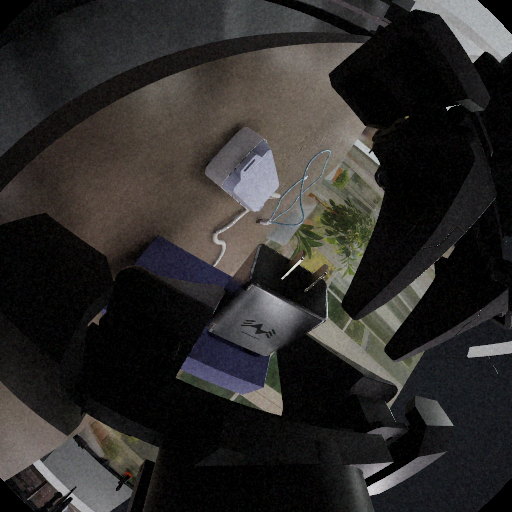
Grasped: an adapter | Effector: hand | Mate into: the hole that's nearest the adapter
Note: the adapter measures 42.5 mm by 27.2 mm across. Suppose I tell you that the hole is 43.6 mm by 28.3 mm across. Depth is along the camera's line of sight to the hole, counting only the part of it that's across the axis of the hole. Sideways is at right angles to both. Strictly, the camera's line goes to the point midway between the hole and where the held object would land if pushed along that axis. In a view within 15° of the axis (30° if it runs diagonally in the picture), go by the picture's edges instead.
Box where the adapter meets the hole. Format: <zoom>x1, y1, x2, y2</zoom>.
<zoom>120, 230, 320, 430</zoom>
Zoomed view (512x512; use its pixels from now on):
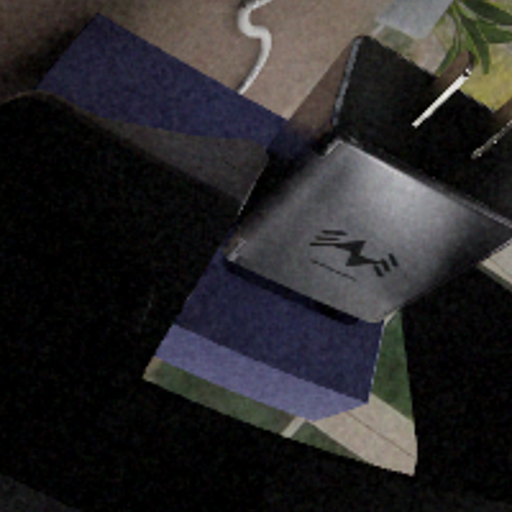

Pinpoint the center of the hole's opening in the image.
(301, 258)

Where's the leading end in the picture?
(313, 246)

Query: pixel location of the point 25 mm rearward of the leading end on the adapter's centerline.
(367, 199)

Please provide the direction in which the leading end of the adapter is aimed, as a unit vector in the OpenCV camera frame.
[-0.49, 0.60, 0.63]

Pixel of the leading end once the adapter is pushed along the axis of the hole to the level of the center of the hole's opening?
(269, 284)

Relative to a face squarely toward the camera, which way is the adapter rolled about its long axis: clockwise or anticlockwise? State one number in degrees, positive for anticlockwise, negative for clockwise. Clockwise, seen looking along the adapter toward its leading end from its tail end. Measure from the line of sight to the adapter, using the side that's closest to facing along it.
28.5

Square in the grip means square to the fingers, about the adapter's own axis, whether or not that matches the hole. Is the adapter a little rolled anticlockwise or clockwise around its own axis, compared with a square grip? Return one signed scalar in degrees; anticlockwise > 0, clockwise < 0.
1.0

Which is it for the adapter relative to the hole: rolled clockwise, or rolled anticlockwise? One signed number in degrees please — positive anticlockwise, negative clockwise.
0.7

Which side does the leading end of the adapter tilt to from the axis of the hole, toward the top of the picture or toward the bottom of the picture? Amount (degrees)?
0.8° up

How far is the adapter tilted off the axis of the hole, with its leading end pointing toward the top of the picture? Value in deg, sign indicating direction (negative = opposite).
0.8

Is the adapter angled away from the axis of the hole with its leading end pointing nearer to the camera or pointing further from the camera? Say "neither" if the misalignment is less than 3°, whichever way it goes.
neither

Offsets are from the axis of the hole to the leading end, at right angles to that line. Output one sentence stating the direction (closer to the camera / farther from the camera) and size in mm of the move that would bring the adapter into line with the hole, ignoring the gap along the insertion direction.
Move it 14.0 mm farther from the camera.

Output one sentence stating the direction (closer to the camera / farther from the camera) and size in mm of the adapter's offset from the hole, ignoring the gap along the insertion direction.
The adapter is 14.0 mm closer to the camera.
